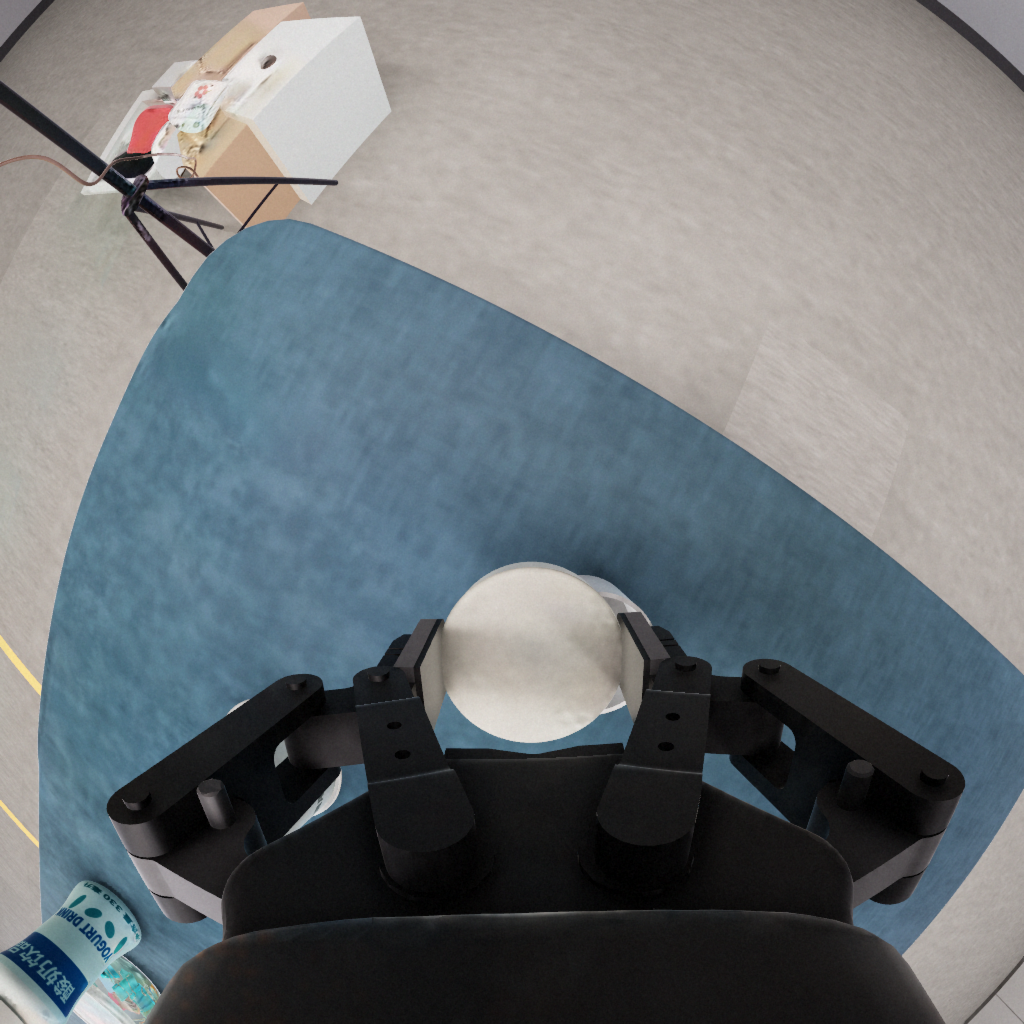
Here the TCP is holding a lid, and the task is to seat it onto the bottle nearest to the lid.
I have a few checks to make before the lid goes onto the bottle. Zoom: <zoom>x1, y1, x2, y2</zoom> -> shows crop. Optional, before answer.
<zoom>260, 370, 690, 800</zoom>
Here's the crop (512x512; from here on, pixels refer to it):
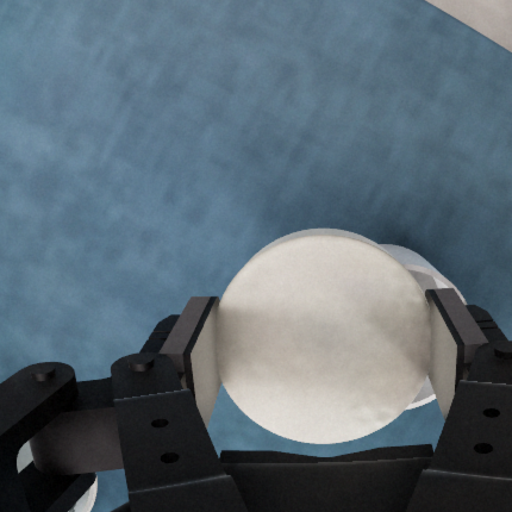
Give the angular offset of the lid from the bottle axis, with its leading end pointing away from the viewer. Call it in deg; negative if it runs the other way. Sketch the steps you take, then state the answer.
Leading end at (322, 324)
10 mm back along its center line: (323, 335)
If it were straight, that would be at (323, 334)
The difference has a component of 0.6 px away from the viewer
At about 3.73 px/mm, that's 0.6 / 3.73 = 0.2 mm
Its back end leans asin(0.2 / 10) = 1° that way, so its leading end points toward the viewer
Final answer: -1
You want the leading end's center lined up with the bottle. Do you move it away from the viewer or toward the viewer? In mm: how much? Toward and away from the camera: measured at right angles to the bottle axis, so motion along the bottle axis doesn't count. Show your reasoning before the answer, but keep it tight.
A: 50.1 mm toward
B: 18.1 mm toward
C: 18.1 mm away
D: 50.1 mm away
Leading end at (322, 324), bottle at (398, 339)
Gap along the axis ≈ 21.3 mm
Pushed straight on, it lands at (321, 306)
Its miss has a component of 55.8 px toward the viewer
Scale that way ≈ 3.09 px/mm
Offset = 55.8 / 3.09 = 18.1 mm
Final answer: C
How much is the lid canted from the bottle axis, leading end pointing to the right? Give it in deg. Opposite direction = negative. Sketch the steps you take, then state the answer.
Leading end at (322, 324)
10 mm back along its center line: (323, 335)
If it were straight, that would be at (323, 334)
The difference has a component of 0.8 px to the left
At about 3.91 px/mm, that's 0.8 / 3.91 = 0.2 mm
Its back end leans asin(0.2 / 10) = 1° that way, so its leading end points to the right
Final answer: 1
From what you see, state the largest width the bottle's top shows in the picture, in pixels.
155 px
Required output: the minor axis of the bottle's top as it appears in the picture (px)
144 px
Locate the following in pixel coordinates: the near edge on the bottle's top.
(375, 267)
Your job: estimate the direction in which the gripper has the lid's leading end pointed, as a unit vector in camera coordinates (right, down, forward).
[0.03, -0.03, 1.00]
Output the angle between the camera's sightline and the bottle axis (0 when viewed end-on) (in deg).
19 degrees
